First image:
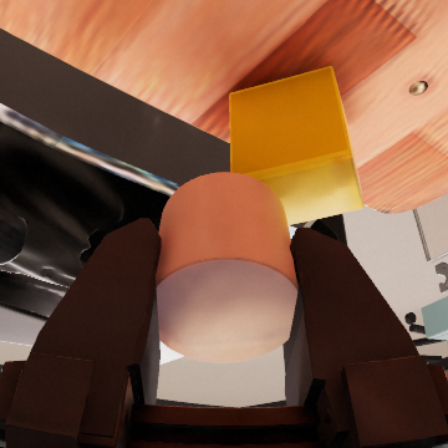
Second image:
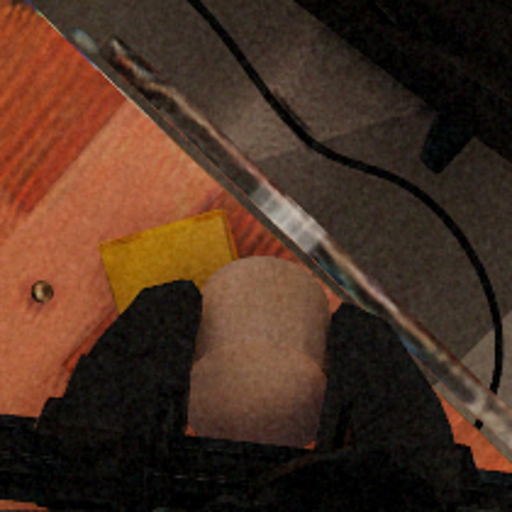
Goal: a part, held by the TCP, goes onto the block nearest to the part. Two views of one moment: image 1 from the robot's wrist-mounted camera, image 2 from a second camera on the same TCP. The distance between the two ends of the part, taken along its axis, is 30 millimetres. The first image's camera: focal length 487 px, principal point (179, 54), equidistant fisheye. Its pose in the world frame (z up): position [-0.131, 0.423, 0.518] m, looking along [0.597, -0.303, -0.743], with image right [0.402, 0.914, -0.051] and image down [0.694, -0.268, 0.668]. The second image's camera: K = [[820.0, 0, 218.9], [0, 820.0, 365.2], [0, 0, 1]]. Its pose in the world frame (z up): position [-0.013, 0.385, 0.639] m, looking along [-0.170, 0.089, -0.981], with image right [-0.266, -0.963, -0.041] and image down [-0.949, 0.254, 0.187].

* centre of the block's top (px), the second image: (175, 286)
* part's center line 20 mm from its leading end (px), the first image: (224, 281)
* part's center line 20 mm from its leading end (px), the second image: (258, 370)
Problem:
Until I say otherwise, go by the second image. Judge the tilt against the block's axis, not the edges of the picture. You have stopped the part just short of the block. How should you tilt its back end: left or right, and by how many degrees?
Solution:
Right, 2°
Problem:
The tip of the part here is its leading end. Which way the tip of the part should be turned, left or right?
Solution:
It should be turned to the left.
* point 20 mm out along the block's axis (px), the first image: (310, 271)
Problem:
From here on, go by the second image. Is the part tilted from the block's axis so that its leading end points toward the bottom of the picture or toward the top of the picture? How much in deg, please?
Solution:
26° up
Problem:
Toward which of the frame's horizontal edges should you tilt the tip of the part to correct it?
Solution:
Toward the bottom edge
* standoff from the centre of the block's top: 9 mm
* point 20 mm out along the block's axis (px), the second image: (166, 295)
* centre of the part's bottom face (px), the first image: (223, 224)
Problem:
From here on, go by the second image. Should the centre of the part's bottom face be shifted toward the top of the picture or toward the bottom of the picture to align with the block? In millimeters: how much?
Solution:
5 mm up
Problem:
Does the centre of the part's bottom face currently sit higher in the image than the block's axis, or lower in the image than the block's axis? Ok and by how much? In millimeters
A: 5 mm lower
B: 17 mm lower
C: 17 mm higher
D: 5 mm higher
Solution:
A
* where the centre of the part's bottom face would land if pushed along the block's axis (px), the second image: (261, 309)
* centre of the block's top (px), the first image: (302, 198)
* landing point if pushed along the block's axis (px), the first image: (223, 192)
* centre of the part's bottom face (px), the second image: (262, 314)
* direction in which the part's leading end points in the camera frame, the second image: [0.08, -0.60, 0.80]
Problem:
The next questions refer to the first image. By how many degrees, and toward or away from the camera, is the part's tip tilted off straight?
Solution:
26 degrees, away from the camera.
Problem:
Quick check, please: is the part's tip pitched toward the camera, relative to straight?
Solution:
No
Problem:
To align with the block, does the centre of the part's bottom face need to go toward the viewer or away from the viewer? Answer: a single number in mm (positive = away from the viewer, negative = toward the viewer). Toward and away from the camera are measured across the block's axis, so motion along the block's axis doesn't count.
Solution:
5
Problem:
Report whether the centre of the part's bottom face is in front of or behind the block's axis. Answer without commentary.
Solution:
in front
